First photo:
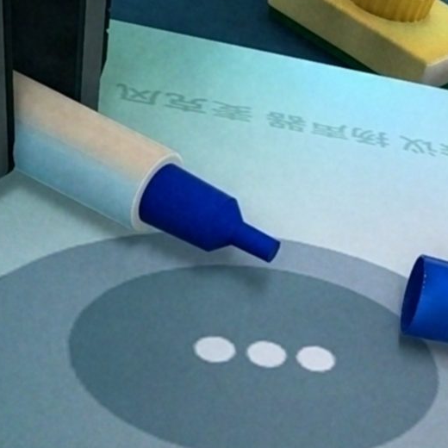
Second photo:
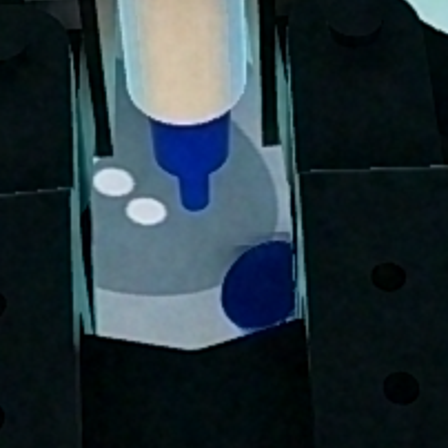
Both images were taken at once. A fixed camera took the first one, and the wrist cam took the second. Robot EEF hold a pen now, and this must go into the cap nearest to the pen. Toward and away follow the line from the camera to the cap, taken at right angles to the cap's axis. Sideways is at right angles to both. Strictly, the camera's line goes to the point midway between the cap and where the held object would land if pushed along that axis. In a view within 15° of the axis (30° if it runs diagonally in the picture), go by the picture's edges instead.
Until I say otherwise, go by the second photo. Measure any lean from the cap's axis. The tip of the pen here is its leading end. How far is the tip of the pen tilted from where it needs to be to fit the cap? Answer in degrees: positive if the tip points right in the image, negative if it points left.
-20°
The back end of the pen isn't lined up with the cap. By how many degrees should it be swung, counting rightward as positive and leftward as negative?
-20°
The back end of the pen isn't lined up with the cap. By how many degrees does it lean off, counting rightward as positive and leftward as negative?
+20°
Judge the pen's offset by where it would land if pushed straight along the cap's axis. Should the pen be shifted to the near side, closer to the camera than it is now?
No
